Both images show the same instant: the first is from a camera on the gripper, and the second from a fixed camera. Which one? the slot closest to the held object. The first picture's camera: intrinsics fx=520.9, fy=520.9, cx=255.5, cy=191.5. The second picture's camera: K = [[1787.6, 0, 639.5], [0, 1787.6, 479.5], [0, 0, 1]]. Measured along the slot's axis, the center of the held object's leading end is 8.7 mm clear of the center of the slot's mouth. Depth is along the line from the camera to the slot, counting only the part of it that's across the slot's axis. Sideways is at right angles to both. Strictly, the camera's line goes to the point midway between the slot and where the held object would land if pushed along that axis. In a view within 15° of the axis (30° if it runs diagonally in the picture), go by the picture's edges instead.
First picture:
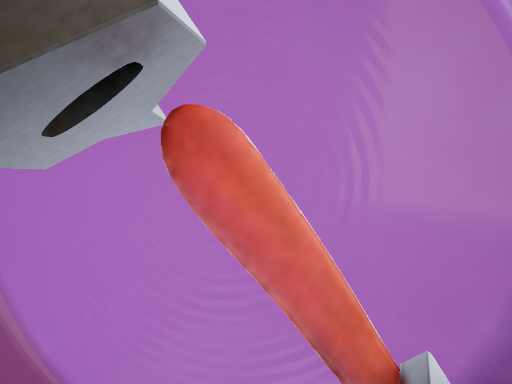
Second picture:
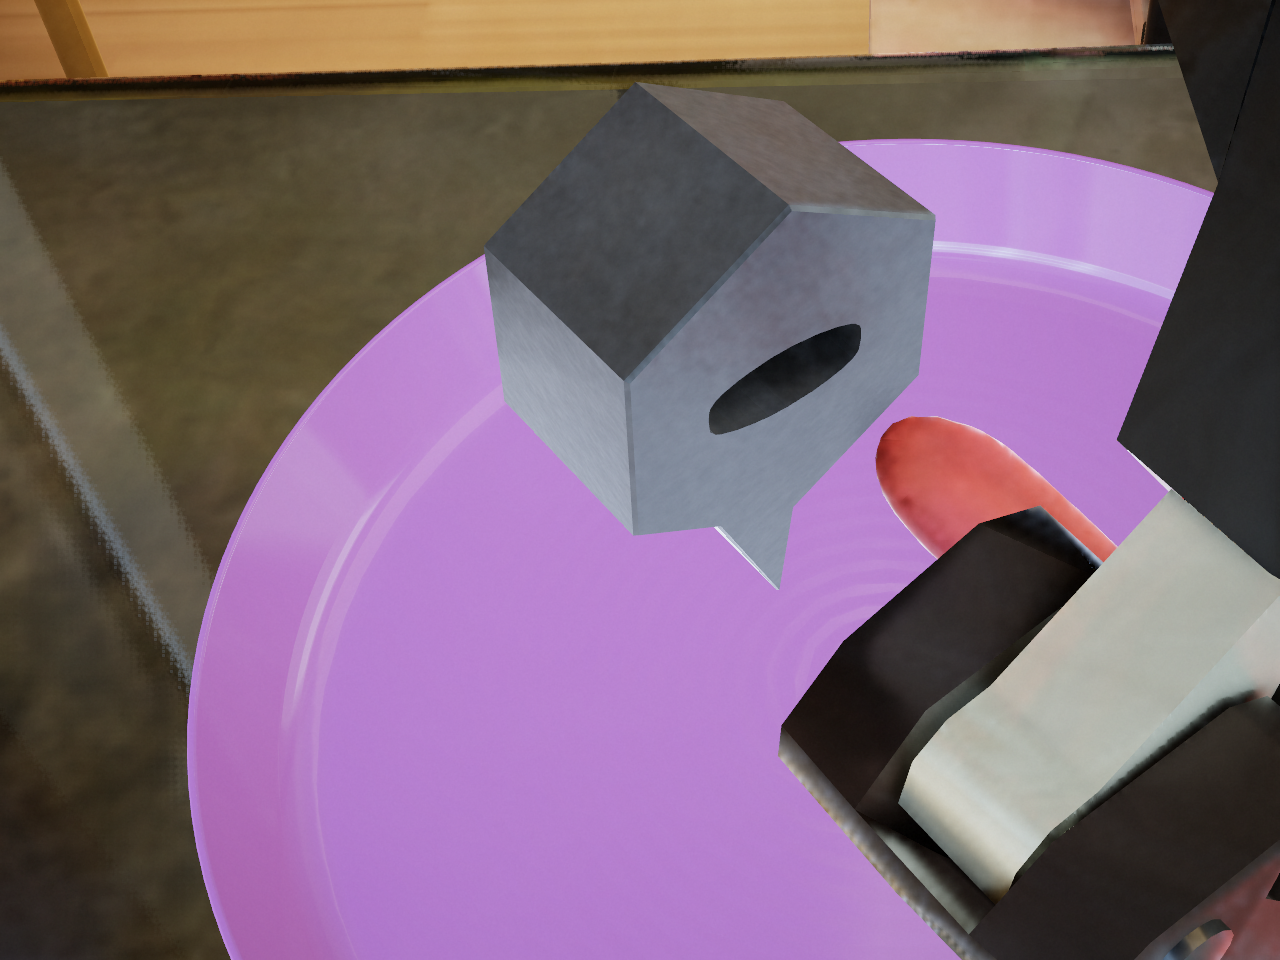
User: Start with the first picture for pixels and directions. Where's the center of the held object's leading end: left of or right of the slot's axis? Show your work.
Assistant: Leading end at (173, 108), slot at (92, 100)
Gap along the axis ≈ 8.7 mm
Pushed straight in, it lands at (151, 75)
Its miss has a component of 63.3 px right
Scale that way ≈ 4.87 px/mm
Offset = 63.3 / 4.87 = 13.0 mm
So: right
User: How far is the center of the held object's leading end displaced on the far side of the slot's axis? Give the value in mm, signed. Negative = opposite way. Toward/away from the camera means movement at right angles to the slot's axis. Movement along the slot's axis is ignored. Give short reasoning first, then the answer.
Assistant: The first picture: leading end at (173, 108), slot at (92, 100)
The second picture: leading end at (893, 424), slot at (786, 379)
Let g be the gap along the axis, d the offset away from the first picture's camera, and s the offset to the right in the first picture
s ≈ 13.0 mm
In the first picture it looks 9.6 mm out along the axis: 0.92 g + 0.38 d - 0.02 s = 9.6
In the second picture it looks -4.8 mm across the axis (down is positive): 0.76 d - 0.65 s = -4.8
Solving: g = 8.7 mm, d = 4.8 mm
So: 4.8
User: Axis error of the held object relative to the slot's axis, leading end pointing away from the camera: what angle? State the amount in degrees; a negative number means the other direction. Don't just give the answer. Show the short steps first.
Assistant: Leading end at (173, 108)
50 mm back along its center line: (308, 303)
If it were straight, that would be at (307, 309)
The difference has a component of 3.7 px away from the camera
At about 0.78 px/mm, that's 3.7 / 0.78 = 4.7 mm
Its back end leans asin(4.7 / 50) = 5° that way, so its leading end points toward the camera
So: -5
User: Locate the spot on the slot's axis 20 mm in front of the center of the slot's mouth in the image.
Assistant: (145, 183)
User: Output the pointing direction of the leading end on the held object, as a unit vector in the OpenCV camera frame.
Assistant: [-0.57, -0.82, -0.01]
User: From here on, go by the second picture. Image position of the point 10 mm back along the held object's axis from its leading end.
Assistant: (944, 474)
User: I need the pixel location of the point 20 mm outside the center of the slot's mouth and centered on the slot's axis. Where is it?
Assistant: (890, 471)
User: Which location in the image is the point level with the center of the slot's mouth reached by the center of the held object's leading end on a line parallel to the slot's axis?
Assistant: (850, 387)
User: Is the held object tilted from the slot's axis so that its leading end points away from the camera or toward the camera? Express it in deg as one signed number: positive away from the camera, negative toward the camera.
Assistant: -5
